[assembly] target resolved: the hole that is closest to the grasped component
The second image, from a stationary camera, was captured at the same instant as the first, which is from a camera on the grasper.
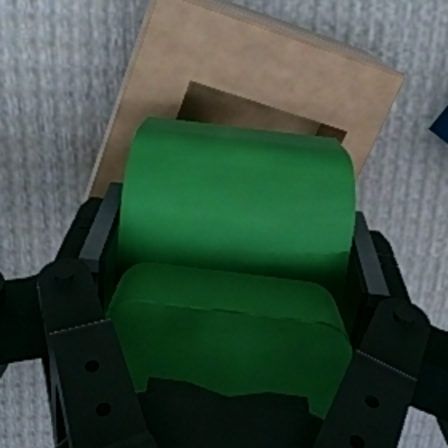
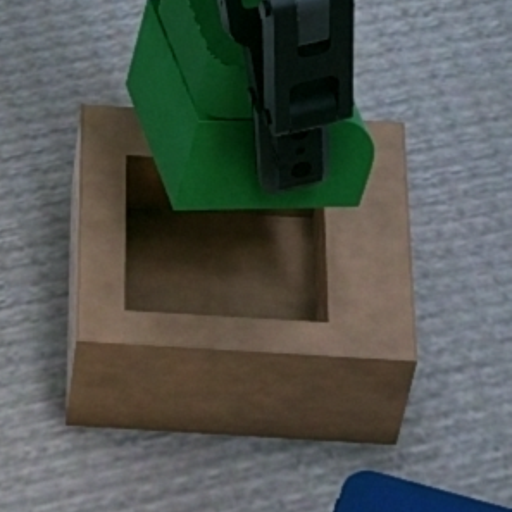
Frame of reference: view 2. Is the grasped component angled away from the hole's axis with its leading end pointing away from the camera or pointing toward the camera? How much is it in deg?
toward, 11°
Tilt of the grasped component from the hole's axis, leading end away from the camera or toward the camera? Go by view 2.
toward
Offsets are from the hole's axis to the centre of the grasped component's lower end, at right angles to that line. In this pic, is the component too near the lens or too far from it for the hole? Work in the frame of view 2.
Too far
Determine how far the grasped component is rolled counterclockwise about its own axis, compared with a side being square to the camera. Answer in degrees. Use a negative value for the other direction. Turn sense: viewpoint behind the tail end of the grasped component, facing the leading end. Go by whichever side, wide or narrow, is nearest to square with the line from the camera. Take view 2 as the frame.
26
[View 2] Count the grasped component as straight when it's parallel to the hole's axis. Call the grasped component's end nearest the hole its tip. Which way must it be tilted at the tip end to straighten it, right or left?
right
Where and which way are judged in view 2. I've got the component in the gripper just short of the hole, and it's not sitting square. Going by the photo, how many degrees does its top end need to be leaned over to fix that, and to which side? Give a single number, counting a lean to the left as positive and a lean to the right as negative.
5°
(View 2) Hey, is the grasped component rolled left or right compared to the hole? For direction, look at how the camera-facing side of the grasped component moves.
right
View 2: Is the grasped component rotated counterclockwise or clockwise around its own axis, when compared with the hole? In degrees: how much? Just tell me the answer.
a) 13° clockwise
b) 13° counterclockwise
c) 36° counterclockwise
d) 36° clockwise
b
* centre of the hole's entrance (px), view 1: [240, 180]
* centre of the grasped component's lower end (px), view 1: [230, 218]
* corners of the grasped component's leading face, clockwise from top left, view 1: [146, 116], [336, 138], [310, 315], [129, 293]
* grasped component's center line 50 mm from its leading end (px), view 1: [230, 290]
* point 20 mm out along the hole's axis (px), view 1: [248, 205]
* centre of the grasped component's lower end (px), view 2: [240, 144]
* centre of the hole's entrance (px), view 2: [225, 237]
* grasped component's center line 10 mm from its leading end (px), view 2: [247, 120]
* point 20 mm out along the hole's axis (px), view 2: [232, 198]
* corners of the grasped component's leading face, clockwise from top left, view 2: [125, 83], [303, 82], [359, 206], [173, 210]
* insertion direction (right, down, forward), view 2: [-0.02, 0.62, 0.79]
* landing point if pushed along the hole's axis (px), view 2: [228, 214]
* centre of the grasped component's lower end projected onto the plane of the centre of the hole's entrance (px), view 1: [218, 171]
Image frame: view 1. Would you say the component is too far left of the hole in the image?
Yes
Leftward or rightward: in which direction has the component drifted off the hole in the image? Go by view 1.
Leftward
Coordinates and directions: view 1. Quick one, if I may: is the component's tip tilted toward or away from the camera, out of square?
Away
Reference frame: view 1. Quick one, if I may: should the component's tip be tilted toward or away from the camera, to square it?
Toward
